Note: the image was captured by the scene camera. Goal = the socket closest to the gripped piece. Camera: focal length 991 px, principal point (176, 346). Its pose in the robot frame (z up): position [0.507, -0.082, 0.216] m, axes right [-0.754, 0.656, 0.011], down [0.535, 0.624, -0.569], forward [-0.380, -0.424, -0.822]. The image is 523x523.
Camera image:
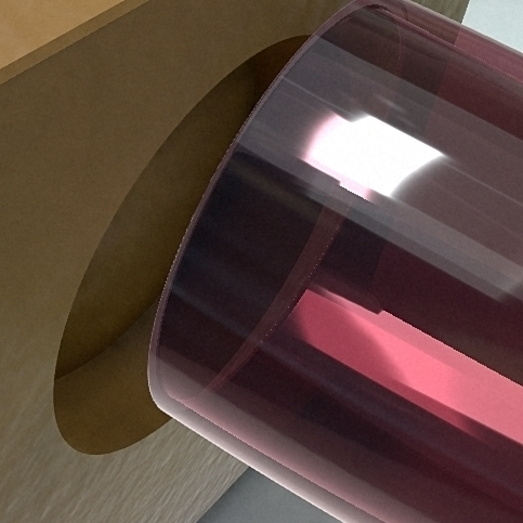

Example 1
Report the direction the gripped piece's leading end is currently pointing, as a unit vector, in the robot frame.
[0.22, -0.98, 0.02]

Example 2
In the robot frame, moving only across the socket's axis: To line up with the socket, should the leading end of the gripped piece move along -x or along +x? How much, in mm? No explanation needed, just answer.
11.8 mm +x

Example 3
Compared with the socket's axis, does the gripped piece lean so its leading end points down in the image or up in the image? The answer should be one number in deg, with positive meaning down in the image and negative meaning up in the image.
2

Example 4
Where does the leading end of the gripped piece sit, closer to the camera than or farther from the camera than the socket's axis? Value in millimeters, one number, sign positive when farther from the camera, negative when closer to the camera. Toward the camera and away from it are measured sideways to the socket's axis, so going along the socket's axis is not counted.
3.8

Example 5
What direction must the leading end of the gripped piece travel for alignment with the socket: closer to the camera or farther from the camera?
Closer

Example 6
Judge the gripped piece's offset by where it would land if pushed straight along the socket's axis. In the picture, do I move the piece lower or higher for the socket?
Move it lower in the picture.

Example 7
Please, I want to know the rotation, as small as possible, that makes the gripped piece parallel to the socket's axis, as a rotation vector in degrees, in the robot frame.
[1, 0, -3]

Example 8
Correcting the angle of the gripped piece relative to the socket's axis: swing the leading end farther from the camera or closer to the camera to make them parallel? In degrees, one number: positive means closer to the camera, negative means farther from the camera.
-3

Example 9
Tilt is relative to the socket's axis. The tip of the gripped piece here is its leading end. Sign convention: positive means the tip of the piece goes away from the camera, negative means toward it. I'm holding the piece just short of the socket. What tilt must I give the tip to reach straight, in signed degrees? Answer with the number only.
3

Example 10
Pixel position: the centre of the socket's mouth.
(215, 260)

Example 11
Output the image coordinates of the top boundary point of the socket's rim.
(341, 52)

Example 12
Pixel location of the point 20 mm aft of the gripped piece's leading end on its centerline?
(390, 274)

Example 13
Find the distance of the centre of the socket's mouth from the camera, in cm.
16.5 cm

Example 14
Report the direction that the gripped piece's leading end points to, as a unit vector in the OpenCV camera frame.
[-0.81, -0.50, 0.31]

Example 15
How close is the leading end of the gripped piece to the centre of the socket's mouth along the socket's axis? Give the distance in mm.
5.1 mm

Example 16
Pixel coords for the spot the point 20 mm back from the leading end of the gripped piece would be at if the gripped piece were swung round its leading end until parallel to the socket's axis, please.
(387, 276)

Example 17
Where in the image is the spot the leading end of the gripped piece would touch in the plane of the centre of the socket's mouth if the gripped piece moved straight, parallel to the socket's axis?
(260, 201)
